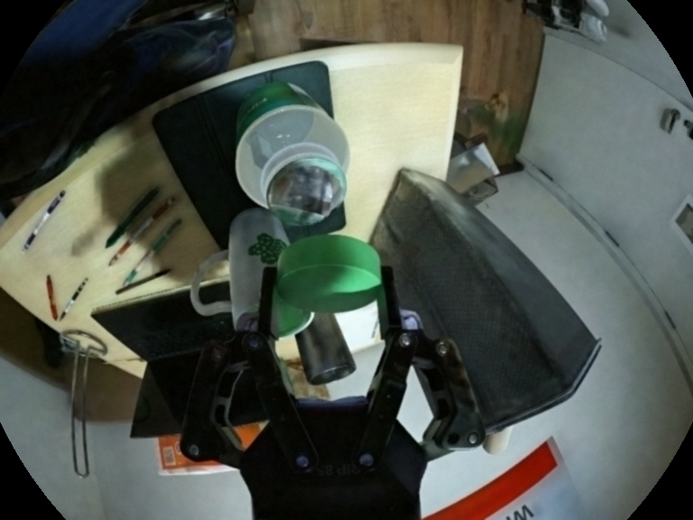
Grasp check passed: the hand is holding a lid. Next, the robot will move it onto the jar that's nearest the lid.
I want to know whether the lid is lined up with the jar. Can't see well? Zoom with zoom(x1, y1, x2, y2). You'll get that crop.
zoom(200, 120, 430, 350)
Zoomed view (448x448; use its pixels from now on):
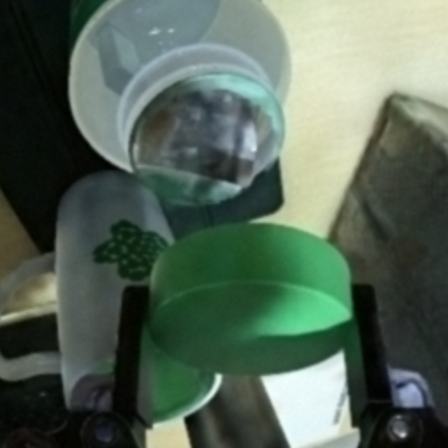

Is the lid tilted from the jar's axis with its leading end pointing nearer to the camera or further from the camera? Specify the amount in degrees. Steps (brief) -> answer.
Leading end at (250, 284)
10 mm back along its center line: (250, 313)
If it were straight, that would be at (260, 309)
The difference has a component of 0.8 px further from the camera
At about 1.91 px/mm, that's 0.8 / 1.91 = 0.4 mm
Its rear end leans asin(0.4 / 10) = 2° that way, so its leading end points nearer to the camera
=> nearer, 2°

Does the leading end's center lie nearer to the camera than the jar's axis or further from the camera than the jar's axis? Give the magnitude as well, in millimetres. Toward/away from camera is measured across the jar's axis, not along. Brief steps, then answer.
Leading end at (250, 284), jar at (209, 146)
Gap along the axis ≈ 29.7 mm
Pushed straight on, it lands at (224, 220)
Its miss has a component of 74.0 px further from the camera
Scale that way ≈ 2.34 px/mm
Offset = 74.0 / 2.34 = 31.6 mm
=> further, 31.6 mm
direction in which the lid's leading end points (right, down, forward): [-0.04, -0.83, 0.55]
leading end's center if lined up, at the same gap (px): (236, 209)
